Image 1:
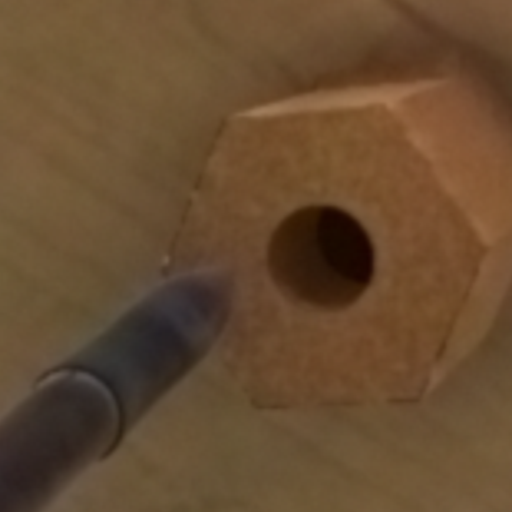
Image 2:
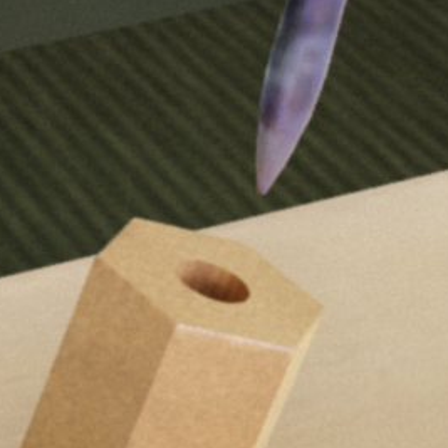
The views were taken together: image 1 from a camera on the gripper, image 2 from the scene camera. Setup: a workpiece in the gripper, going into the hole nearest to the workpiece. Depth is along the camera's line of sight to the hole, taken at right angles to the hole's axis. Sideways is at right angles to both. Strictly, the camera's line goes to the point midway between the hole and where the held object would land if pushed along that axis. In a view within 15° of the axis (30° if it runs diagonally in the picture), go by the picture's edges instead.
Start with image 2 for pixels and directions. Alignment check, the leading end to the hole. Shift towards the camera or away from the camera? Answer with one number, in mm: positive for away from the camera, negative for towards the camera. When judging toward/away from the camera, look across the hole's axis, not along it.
-6

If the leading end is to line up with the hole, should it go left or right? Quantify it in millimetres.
Left, 2 mm

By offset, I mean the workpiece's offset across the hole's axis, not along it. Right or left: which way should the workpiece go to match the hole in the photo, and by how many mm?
Left, 2 mm

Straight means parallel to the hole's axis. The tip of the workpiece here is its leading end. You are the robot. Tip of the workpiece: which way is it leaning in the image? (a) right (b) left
a

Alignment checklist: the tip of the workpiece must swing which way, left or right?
left
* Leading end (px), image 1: (230, 274)
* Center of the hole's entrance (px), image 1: (320, 259)
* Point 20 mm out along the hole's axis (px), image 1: (272, 287)
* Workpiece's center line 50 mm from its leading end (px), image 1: (76, 414)
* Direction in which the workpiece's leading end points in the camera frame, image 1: [0.28, -0.23, 0.93]
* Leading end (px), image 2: (261, 192)
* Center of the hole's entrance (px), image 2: (212, 281)
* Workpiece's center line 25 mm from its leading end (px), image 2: (300, 57)
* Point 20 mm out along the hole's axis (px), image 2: (254, 179)
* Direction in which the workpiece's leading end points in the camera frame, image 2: [-0.25, 0.90, 0.37]
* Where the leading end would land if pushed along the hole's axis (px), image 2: (228, 271)
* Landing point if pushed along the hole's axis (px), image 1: (269, 253)

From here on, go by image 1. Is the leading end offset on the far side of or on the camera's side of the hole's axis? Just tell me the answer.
Far side

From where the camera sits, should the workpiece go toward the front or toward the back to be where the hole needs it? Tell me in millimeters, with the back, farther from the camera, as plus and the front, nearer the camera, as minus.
-5 mm
